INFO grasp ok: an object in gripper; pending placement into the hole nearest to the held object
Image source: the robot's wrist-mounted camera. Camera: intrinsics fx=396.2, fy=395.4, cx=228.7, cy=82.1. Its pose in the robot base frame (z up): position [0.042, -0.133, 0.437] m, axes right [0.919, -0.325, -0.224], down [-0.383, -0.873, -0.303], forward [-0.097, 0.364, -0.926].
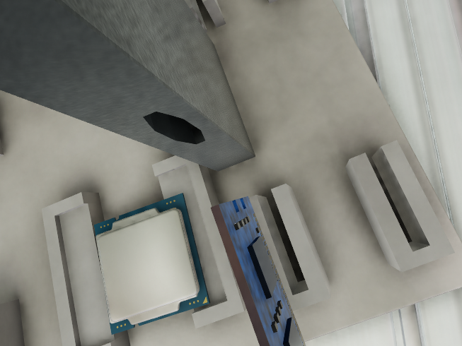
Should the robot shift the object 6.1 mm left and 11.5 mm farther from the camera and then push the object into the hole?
Not yet. Tilt the object's rear end 2 degrees left and 4 degrees closer to the camera, pivoting on its leading end. Then make that move, and push it straight in.

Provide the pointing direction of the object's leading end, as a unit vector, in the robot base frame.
[-0.02, 1.00, 0.08]

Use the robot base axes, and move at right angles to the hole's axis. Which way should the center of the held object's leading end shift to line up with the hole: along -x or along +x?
-x

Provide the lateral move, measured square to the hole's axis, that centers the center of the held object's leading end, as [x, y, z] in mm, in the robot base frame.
[-8.6, 0.0, -9.8]

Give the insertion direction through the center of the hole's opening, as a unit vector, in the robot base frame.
[0.00, 1.00, 0.00]

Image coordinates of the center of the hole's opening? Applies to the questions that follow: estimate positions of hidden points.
[179, 130]

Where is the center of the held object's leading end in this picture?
[232, 200]

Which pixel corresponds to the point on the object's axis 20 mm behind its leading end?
[274, 312]

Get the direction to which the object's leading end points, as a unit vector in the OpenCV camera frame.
[-0.36, -0.89, 0.29]

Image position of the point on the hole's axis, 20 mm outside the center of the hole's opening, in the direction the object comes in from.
[205, 216]

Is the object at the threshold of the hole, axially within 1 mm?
no

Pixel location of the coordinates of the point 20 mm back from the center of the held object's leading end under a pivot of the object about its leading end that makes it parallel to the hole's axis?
[271, 316]

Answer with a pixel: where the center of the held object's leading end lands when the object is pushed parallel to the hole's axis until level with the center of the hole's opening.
[201, 106]
